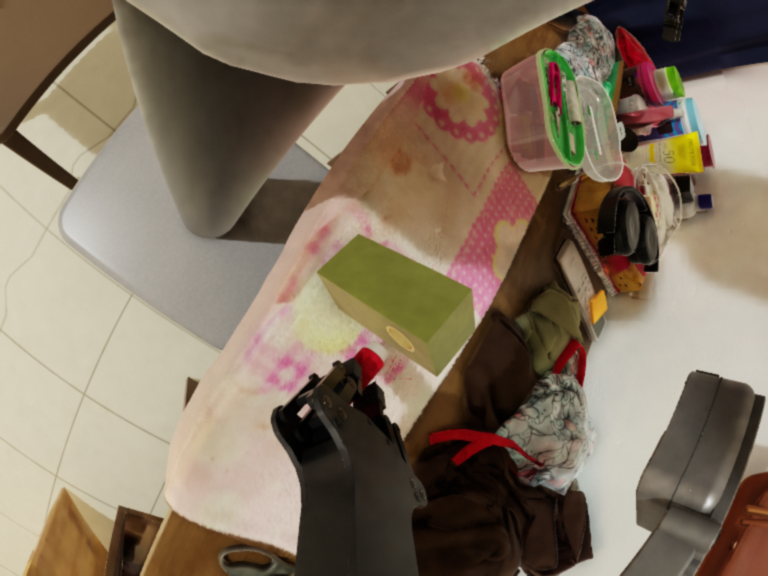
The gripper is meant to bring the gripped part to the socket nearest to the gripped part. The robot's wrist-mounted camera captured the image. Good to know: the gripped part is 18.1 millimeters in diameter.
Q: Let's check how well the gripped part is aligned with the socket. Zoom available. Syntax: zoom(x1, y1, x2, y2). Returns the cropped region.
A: zoom(340, 280, 440, 380)
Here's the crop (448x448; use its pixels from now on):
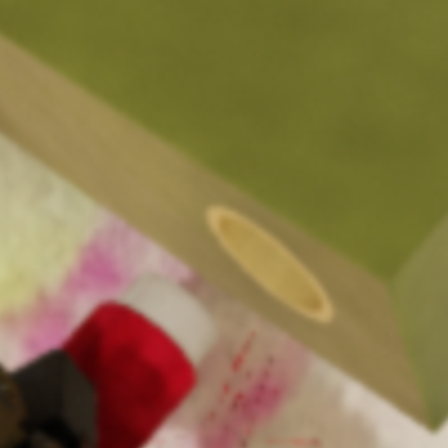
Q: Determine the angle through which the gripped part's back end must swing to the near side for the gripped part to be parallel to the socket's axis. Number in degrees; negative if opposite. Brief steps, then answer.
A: If it were straight, the gripped part would be seen about 78° from end-on
It's seen about 70° from end-on
Its back end leans 78 - 70 = 8° to the near side, so its leading end points to the far side
So: -8
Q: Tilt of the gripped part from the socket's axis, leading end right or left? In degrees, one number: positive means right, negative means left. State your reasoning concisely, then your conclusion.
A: Leading end at (179, 307)
10 mm back along its center line: (136, 357)
If it were straight, that would be at (132, 357)
The difference has a component of 2.2 px right
At about 7.08 px/mm, that's 2.2 / 7.08 = 0.3 mm
Its back end leans asin(0.3 / 10) = 2° that way, so its leading end points left
So: -2
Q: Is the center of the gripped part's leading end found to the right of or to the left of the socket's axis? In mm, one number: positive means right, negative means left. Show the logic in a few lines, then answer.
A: Leading end at (179, 307), socket at (269, 264)
Gap along the axis ≈ 10.5 mm
Pushed straight in, it lands at (227, 255)
Its miss has a component of 37.1 px left
Scale that way ≈ 7.07 px/mm
Offset = 37.1 / 7.07 = 5.2 mm
So: -5.2
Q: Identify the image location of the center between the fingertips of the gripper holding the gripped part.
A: (78, 430)
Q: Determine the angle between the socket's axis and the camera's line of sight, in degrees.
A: 75
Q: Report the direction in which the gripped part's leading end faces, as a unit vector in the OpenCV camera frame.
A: [0.61, -0.64, 0.47]
